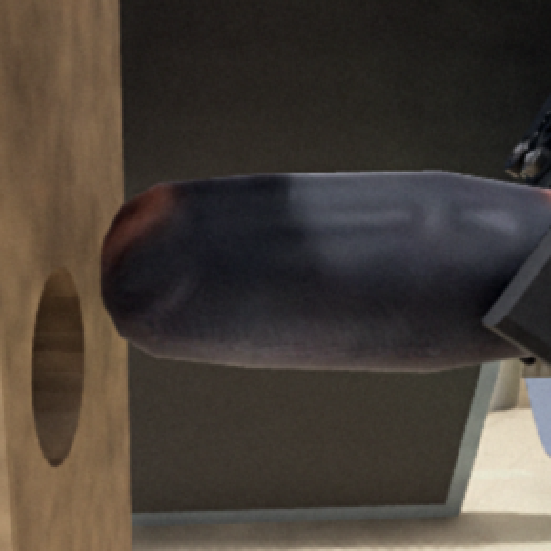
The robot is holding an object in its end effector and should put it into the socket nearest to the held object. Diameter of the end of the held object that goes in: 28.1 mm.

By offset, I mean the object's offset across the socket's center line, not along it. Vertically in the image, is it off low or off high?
High

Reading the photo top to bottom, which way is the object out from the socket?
Toward the top

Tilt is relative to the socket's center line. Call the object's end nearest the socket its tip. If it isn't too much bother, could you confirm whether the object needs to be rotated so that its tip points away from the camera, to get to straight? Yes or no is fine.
Yes

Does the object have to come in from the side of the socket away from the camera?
Yes
